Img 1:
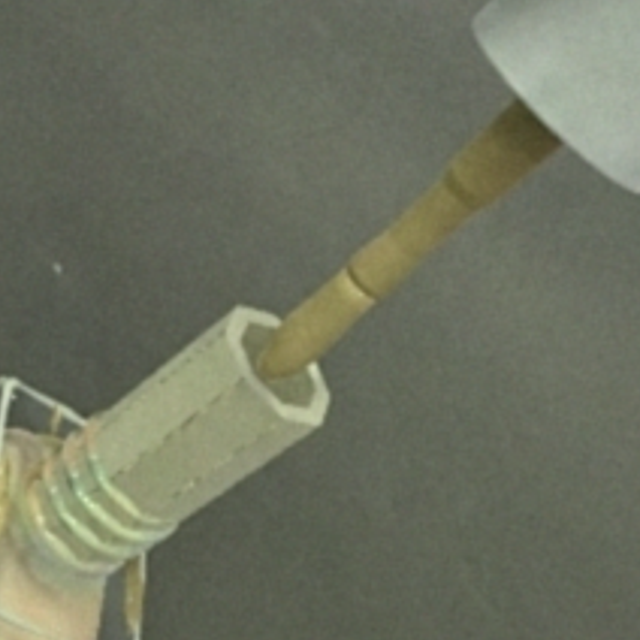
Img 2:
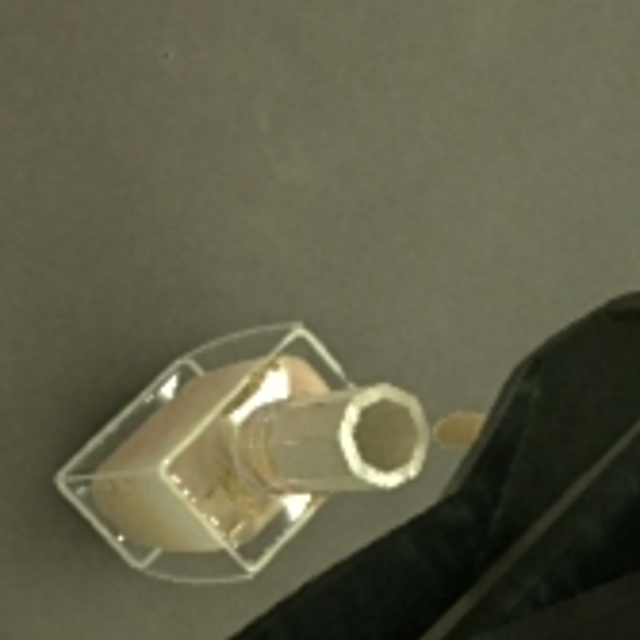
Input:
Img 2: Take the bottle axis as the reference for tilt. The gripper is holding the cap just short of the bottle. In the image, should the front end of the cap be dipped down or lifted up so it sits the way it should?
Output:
down

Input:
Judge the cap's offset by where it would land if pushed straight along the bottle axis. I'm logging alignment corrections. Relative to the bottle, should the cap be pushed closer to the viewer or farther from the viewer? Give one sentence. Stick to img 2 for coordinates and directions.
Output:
It should be pushed closer to the viewer.

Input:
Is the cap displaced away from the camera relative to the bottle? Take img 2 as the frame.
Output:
Yes
